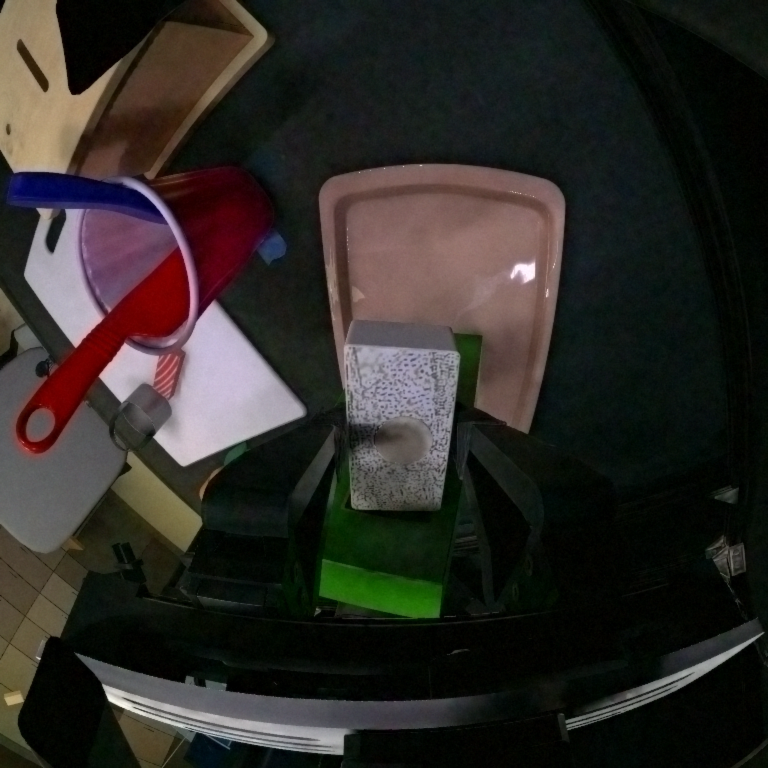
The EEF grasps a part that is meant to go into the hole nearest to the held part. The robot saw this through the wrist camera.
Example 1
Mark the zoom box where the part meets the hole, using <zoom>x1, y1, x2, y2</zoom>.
<zoom>250, 280, 570, 600</zoom>
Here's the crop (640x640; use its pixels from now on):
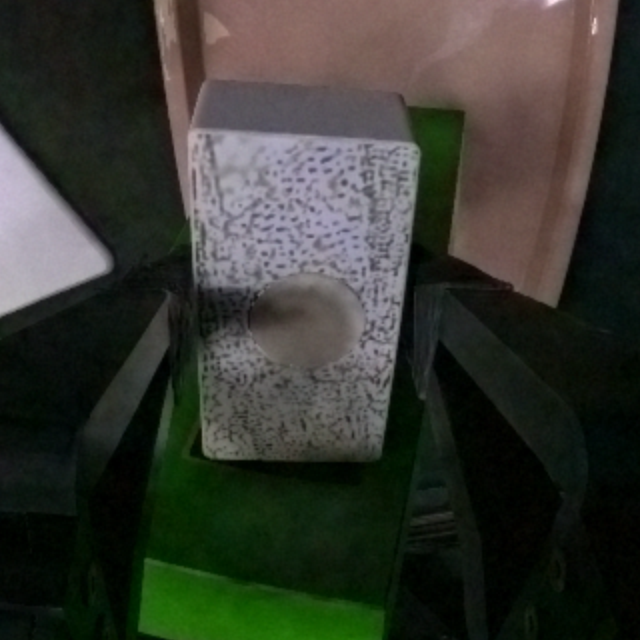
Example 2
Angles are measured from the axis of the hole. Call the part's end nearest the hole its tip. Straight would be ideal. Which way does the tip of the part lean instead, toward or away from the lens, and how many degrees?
Toward the lens, 7°
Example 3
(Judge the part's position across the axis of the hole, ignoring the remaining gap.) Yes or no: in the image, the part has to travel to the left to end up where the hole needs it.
Yes
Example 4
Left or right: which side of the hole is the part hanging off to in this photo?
right
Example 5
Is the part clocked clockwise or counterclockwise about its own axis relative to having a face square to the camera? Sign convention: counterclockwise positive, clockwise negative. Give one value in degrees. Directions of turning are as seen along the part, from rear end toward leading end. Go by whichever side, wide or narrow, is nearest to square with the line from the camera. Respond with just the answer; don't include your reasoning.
1
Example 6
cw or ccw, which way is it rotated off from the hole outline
ccw
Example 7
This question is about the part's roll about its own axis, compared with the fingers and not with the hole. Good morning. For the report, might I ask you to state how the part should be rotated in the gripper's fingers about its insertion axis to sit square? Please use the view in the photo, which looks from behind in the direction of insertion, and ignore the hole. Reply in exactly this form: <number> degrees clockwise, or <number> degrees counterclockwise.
2 degrees counterclockwise
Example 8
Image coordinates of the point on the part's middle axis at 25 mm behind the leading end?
(295, 334)
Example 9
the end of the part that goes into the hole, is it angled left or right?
left
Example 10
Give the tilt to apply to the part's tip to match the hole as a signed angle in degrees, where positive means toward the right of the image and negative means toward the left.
+6°
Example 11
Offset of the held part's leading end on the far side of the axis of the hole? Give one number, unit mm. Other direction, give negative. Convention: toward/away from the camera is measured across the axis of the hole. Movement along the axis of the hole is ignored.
-1
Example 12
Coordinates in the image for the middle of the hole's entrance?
(284, 431)
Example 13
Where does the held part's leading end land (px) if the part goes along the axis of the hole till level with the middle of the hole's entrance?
(293, 432)
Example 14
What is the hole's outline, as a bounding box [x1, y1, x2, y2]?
[186, 378, 379, 489]
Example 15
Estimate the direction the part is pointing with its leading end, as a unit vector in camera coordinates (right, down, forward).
[-0.01, 0.86, 0.50]
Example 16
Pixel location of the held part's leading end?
(292, 424)
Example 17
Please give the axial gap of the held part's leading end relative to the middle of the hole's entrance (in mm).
3
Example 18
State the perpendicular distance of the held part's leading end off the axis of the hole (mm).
2
